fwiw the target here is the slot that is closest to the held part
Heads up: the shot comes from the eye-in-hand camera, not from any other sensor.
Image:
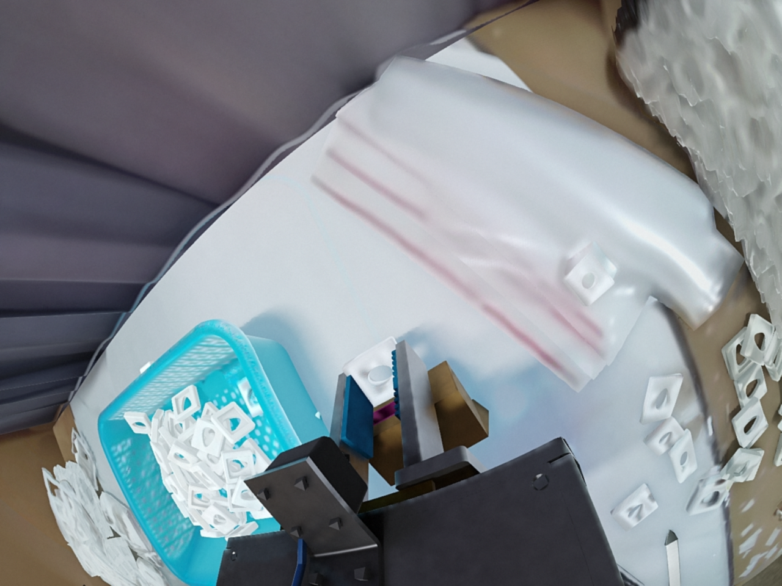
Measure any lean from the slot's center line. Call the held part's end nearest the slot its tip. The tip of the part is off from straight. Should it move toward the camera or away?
away
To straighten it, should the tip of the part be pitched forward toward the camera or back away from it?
The tip should be pitched back away from the camera.
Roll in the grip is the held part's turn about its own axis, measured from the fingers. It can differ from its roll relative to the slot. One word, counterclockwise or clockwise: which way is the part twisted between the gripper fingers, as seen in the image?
counterclockwise
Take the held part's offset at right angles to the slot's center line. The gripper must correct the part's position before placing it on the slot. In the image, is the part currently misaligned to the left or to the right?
To the right
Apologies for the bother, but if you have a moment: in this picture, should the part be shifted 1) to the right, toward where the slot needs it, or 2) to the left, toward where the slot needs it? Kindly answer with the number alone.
2
